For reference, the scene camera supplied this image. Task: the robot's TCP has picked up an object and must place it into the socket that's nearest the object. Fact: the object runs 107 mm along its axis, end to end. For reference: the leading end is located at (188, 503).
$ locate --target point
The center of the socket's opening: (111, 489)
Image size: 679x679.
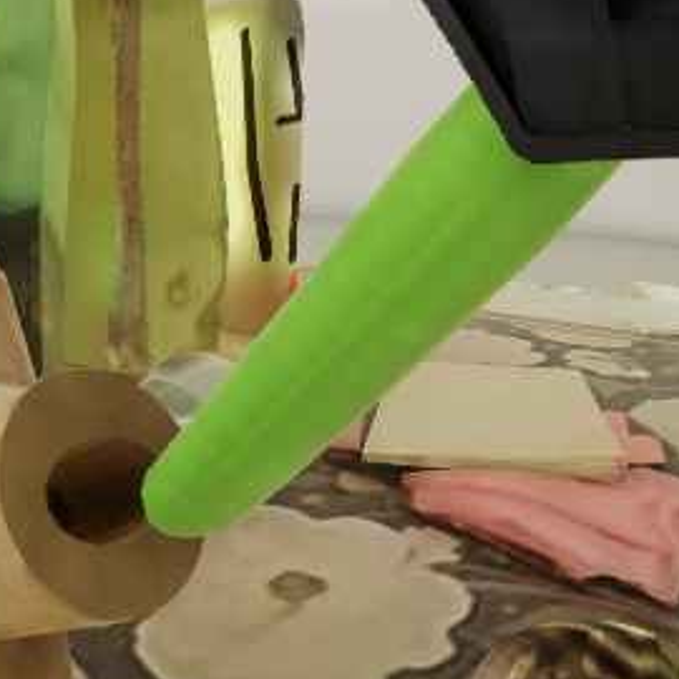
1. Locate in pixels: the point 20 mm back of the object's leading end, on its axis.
(287, 402)
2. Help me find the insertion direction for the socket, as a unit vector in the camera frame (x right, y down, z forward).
[-0.68, 0.32, 0.66]
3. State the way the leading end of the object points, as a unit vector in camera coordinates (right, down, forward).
[-0.49, 0.58, 0.65]
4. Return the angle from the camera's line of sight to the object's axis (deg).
42
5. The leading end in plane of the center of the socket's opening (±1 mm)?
no
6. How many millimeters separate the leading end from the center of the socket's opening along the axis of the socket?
7.7 mm
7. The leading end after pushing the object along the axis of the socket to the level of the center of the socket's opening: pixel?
(145, 517)
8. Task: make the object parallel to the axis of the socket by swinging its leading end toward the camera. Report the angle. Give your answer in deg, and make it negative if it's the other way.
+5
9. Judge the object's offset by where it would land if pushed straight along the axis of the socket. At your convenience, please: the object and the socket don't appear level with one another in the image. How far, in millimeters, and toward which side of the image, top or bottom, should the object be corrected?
Toward the top, 4.4 mm
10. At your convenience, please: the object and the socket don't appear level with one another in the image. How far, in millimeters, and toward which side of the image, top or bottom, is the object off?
Toward the bottom, 4.4 mm
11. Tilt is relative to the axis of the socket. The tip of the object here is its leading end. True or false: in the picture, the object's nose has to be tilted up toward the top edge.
True
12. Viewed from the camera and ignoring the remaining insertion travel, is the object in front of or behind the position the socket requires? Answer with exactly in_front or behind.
behind
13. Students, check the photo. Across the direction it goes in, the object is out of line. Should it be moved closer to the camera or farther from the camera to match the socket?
Closer
